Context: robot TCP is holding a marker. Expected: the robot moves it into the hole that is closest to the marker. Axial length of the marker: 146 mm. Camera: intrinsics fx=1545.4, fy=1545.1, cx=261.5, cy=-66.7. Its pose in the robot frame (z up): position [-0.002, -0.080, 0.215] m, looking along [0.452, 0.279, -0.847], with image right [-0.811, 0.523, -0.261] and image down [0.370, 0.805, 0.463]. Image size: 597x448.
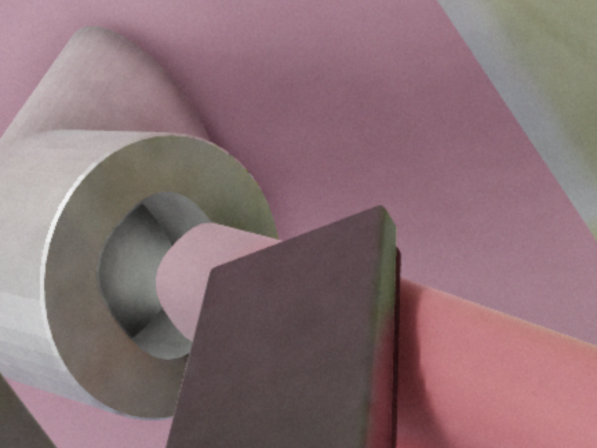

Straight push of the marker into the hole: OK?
No. Swing the marker's rear end 7.2° toward the top of the picture, pivoting on its leading end. Then guide it straight in.
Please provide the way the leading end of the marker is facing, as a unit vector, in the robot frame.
[0.81, -0.08, -0.58]
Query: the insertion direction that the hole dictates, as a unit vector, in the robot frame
[0.87, 0.00, -0.50]
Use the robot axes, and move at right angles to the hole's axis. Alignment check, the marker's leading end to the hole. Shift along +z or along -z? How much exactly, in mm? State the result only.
-z, 1 mm
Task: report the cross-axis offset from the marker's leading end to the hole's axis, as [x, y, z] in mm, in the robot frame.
[-0.6, 1.2, -1.0]
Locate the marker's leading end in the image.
x=202, y=281
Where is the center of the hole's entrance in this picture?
x=168, y=275
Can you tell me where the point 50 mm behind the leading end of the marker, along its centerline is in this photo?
x=440, y=383
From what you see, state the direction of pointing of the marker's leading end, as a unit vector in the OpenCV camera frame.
[-0.55, -0.03, 0.84]
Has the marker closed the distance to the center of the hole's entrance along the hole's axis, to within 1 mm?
no
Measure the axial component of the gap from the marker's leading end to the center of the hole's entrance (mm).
11 mm
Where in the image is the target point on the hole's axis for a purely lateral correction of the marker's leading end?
x=212, y=282
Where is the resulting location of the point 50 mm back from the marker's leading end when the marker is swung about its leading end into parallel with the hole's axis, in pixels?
x=452, y=324
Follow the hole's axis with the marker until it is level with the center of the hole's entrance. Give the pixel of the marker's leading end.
x=158, y=274
